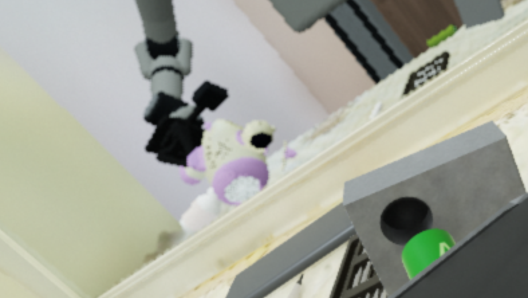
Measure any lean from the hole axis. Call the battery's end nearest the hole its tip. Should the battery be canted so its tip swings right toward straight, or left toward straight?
Right

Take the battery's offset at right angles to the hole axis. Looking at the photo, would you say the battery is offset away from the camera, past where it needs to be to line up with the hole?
No

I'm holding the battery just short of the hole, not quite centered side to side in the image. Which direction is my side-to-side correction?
Leftward.

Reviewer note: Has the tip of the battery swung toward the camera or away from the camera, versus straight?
The tip has swung 18° toward the camera.

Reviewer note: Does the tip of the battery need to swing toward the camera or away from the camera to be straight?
The tip needs to swing 18° away from the camera.

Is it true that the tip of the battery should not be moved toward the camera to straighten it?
Yes
